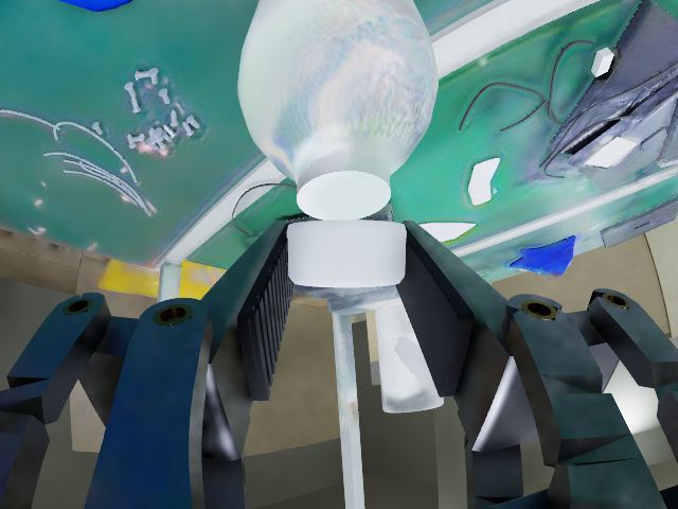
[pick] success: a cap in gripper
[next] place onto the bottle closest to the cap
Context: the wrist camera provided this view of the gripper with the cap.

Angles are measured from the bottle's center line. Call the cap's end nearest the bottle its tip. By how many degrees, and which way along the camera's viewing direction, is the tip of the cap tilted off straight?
22° toward the camera
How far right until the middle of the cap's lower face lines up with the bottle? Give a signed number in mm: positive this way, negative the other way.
0.0
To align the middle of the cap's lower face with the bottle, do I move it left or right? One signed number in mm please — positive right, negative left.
0.0
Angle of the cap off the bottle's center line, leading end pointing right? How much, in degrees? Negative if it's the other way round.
5
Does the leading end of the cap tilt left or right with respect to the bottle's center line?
Right
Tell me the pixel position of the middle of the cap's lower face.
(346, 225)
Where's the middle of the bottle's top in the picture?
(344, 199)
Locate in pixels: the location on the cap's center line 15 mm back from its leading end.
(346, 275)
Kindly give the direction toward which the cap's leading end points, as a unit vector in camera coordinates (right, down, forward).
[0.00, -1.00, 0.00]
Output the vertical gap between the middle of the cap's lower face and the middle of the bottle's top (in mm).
9.7 mm
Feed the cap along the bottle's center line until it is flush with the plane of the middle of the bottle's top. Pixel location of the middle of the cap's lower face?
(344, 198)
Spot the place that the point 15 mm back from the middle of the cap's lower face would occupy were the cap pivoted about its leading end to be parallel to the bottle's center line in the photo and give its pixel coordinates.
(350, 272)
